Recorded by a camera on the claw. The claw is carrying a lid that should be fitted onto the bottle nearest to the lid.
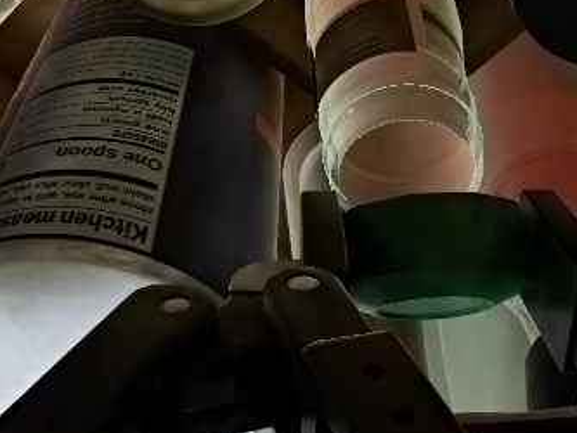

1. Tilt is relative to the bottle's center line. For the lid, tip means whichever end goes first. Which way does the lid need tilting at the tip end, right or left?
Left
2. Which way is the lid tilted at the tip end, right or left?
Right
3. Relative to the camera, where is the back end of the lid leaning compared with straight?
Away from the camera
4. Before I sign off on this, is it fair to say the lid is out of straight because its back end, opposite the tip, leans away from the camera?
Yes
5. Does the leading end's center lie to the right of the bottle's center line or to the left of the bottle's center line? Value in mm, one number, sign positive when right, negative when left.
2.8
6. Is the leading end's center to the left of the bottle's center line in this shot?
No
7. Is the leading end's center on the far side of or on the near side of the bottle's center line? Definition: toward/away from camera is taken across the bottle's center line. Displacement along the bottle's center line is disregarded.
Near side
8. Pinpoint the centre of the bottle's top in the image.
(407,177)
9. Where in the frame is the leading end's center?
(427,224)
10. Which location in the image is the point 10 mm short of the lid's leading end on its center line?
(430,272)
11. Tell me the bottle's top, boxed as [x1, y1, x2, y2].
[329, 114, 484, 233]
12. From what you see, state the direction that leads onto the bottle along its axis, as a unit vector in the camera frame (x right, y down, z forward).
[0.00, -0.65, 0.76]
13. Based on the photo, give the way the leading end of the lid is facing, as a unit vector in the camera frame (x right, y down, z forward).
[-0.03, -0.94, 0.34]
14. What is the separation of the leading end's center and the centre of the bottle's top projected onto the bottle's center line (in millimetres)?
19.3
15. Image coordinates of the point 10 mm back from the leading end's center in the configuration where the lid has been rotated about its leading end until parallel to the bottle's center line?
(432,259)
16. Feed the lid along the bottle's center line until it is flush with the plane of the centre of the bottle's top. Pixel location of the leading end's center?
(417,164)
